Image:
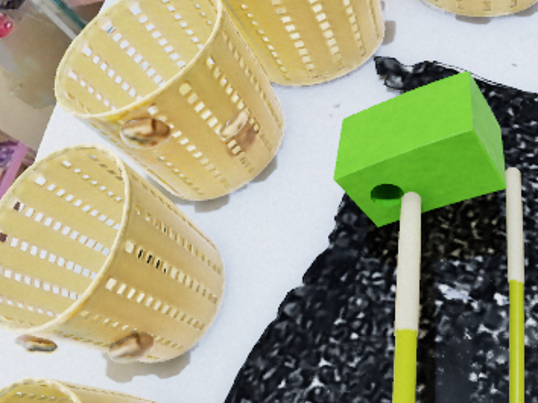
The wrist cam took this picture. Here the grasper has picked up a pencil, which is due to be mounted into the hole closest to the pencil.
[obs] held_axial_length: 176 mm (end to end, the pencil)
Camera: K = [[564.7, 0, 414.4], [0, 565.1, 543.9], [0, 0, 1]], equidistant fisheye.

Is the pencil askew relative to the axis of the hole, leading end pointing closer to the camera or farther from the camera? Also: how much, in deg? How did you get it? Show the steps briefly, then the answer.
If it were straight, the pencil would be seen about 45° from end-on
It's seen about 44° from end-on
Its rear end leans 45 - 44 = 1° closer to the camera, so its leading end points farther from the camera
Answer: 1 degree farther
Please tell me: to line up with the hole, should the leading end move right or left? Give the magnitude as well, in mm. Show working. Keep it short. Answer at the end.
Leading end at (411, 196), hole at (387, 195)
Gap along the axis ≈ 0.5 mm
Pushed straight in, it lands at (411, 195)
Its miss has a component of 24.2 px right
Scale that way ≈ 2.7 px/mm
Offset = 24.2 / 2.7 = 9.0 mm
Answer: 9.0 mm left
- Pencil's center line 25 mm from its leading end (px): (409, 244)
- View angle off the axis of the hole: 45 degrees
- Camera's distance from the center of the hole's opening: 22.4 cm
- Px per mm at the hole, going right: 2.7
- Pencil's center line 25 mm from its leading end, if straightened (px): (409, 245)
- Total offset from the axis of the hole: 9.0 mm
